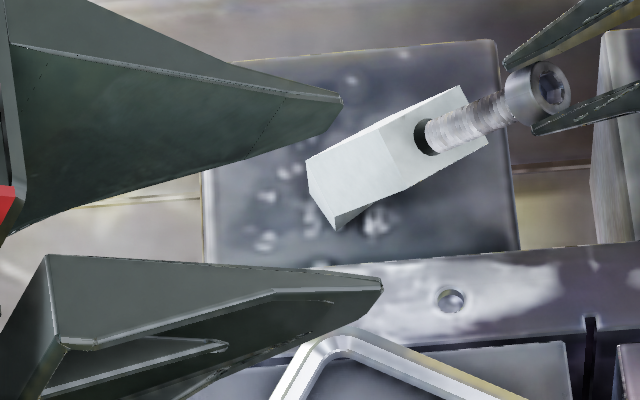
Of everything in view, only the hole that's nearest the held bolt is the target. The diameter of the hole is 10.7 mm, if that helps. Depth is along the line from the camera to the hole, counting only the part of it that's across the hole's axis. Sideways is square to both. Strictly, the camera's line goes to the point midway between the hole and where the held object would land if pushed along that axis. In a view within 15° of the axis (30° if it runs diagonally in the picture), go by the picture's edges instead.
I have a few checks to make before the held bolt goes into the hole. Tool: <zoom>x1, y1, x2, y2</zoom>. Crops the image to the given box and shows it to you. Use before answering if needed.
<zoom>400, 40, 570, 210</zoom>
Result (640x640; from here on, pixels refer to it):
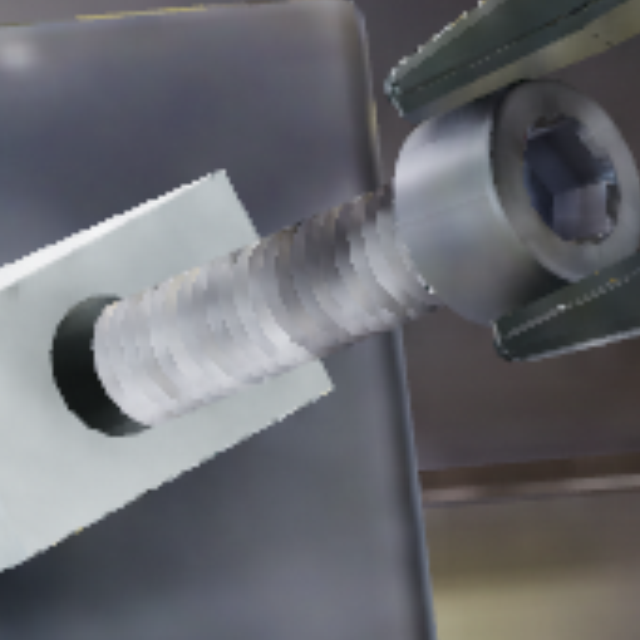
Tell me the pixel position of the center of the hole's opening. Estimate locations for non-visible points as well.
(113, 365)
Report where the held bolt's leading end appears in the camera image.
(132, 365)
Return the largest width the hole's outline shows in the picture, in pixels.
145 px
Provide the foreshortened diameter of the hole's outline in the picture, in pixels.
121 px
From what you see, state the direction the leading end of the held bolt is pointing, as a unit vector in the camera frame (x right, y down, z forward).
[-0.64, 0.27, 0.72]
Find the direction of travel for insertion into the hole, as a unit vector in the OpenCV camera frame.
[-0.46, 0.19, 0.87]
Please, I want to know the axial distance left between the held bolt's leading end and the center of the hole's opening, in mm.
2.4 mm
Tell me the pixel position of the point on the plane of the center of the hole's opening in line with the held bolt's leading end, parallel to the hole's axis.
(116, 372)
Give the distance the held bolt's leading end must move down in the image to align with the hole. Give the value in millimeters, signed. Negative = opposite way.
-0.5
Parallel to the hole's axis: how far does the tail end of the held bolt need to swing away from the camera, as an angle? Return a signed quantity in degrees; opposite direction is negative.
-14
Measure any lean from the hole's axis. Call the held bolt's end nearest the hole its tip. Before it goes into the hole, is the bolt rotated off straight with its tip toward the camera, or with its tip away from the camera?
It's rotated with its tip toward the camera.
